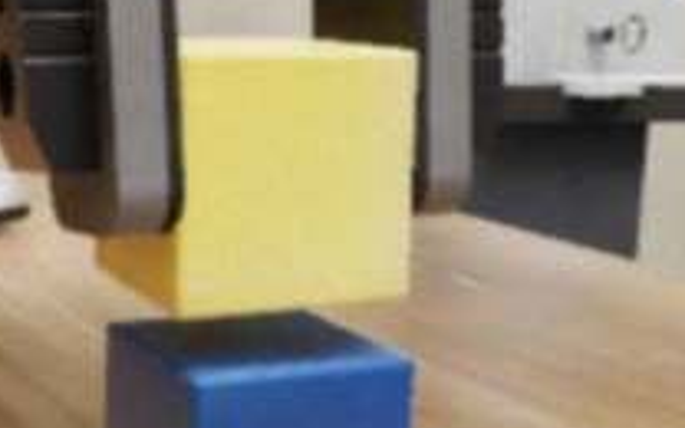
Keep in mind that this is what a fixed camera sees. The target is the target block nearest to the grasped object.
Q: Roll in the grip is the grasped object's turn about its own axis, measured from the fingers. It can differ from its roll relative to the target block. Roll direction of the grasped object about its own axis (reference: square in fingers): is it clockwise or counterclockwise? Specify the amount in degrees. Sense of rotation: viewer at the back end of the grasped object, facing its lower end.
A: clockwise, 0.8°

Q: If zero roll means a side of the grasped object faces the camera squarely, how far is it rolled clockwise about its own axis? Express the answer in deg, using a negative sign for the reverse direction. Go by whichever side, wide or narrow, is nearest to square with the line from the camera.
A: -24.3

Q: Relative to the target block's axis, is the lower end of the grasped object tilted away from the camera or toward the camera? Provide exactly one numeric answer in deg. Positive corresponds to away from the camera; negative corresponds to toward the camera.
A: 1.3

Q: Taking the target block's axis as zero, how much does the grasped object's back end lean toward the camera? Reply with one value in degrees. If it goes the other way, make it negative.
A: 1.3

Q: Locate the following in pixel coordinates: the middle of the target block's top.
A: (255, 339)

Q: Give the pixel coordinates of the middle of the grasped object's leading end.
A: (244, 283)

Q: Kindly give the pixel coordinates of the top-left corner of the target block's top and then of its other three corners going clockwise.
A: (103, 320), (304, 306), (420, 359), (193, 380)

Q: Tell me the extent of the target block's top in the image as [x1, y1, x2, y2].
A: [103, 306, 420, 380]

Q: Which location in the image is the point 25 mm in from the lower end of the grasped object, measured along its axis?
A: (248, 51)

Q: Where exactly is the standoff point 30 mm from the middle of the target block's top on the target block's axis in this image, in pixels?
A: (267, 58)

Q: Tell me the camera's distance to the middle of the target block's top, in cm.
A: 14.5 cm

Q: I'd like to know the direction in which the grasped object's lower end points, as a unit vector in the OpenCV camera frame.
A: [-0.02, 0.98, 0.20]

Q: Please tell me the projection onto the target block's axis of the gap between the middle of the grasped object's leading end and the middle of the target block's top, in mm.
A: 5.6 mm

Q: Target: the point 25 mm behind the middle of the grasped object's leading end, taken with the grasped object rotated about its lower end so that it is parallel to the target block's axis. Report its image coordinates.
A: (253, 51)

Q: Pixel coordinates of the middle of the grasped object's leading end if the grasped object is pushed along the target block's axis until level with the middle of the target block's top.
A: (242, 334)

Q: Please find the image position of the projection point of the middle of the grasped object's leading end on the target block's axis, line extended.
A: (257, 288)
